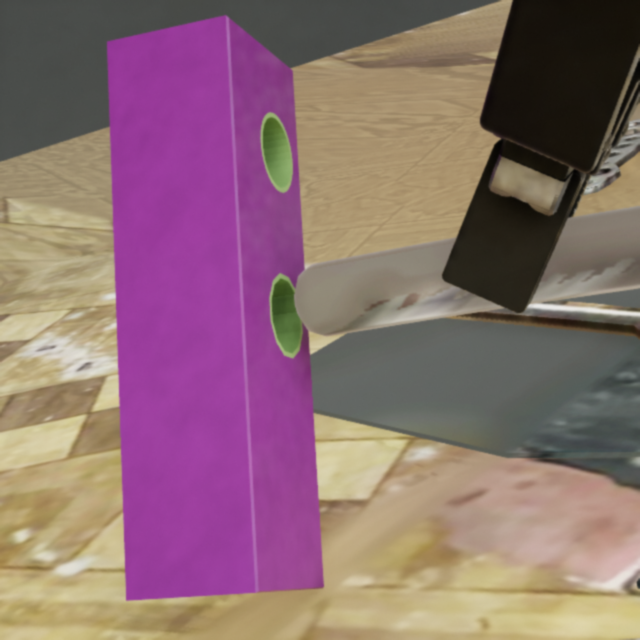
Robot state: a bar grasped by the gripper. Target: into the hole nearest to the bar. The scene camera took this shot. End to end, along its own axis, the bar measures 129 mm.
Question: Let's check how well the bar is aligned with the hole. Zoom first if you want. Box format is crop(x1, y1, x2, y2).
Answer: crop(240, 190, 490, 440)
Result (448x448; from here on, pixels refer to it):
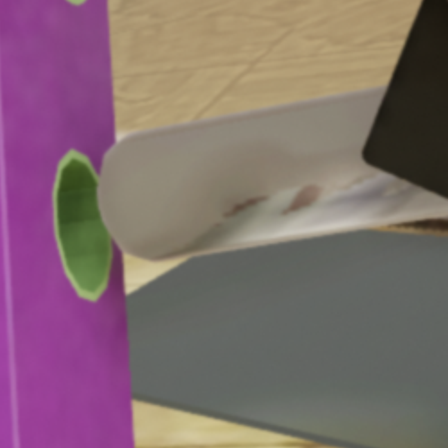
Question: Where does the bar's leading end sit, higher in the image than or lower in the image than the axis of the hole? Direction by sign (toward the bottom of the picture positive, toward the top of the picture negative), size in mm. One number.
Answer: -2.9
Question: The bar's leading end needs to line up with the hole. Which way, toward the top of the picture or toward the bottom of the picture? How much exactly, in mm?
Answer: 2.9 mm down
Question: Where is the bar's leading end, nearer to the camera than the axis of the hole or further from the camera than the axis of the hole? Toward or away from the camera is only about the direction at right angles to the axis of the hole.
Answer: nearer
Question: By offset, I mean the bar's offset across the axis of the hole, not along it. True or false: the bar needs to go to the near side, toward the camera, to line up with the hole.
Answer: False
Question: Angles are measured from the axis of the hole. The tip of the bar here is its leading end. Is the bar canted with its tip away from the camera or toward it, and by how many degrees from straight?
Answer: Tip away from the camera, 4°
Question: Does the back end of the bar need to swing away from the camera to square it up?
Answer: Yes
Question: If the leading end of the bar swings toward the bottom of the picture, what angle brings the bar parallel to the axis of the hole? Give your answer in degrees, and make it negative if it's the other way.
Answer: -1
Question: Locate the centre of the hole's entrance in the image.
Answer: [83, 225]
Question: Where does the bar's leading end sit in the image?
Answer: [106, 202]
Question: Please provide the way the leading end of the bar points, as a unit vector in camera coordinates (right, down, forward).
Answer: [-0.90, 0.14, 0.41]
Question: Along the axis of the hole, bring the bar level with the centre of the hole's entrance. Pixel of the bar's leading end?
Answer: [74, 207]
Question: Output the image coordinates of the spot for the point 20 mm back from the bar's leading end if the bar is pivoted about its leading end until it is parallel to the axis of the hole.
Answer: [231, 185]
